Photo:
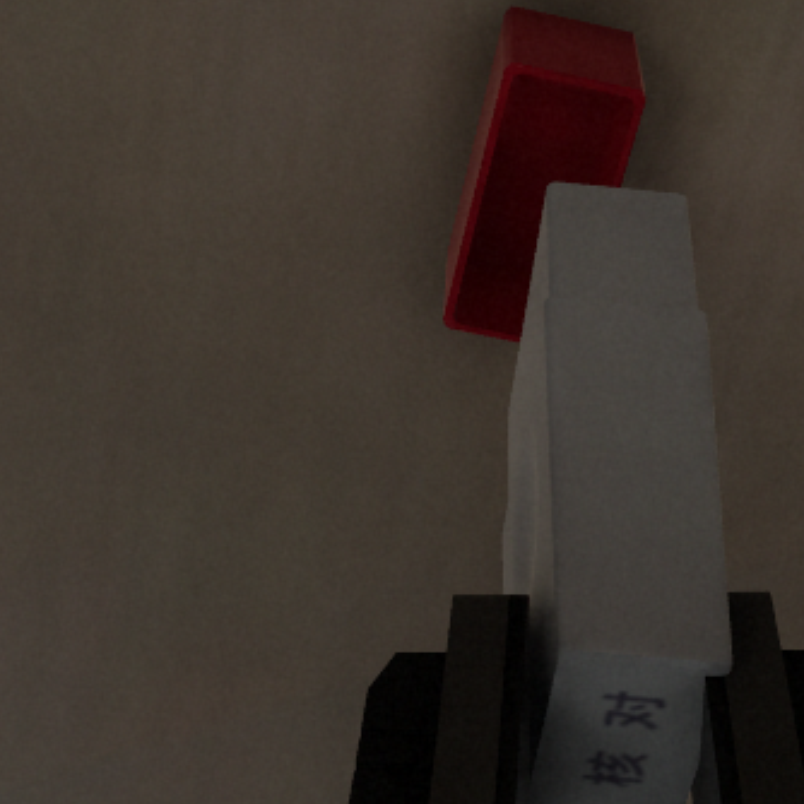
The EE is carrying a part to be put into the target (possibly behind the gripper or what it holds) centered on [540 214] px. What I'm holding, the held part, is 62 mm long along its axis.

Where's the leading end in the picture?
(593, 310)
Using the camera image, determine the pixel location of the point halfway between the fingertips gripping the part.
(613, 722)
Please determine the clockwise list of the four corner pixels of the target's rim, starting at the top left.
(512, 70), (639, 98), (567, 347), (449, 323)
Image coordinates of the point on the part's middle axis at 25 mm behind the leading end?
(599, 471)
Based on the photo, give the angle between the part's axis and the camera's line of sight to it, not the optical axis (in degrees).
41
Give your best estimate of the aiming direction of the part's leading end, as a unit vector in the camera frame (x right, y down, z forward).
[0.03, -0.70, 0.71]
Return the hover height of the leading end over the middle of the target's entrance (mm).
28
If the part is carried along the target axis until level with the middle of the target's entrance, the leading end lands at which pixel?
(584, 207)
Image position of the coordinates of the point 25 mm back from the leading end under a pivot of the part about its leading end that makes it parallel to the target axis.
(602, 426)
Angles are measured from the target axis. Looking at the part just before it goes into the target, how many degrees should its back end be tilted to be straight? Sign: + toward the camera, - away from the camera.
+13°
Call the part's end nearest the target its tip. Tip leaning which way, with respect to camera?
Toward the camera.
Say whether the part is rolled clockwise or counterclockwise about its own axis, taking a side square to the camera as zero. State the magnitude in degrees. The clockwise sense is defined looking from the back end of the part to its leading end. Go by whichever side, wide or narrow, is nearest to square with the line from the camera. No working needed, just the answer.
11° clockwise
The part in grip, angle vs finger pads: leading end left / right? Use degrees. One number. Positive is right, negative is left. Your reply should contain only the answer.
-1
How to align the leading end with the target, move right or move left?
Left
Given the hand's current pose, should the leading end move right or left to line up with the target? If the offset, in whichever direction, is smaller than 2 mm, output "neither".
Left
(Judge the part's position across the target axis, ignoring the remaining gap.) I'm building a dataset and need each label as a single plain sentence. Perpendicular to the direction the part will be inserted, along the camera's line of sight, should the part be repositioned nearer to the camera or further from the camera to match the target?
It should be repositioned further from the camera.
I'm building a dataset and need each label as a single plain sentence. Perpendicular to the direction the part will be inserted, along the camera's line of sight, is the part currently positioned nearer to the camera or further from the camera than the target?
It is positioned nearer to the camera.
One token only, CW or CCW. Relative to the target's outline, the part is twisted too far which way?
CCW
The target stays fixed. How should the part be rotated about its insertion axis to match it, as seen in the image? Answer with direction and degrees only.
clockwise 6 degrees
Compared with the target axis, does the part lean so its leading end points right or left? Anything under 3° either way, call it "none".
none
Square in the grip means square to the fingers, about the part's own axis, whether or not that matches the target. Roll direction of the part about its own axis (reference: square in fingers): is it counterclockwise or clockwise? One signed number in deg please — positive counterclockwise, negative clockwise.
-9
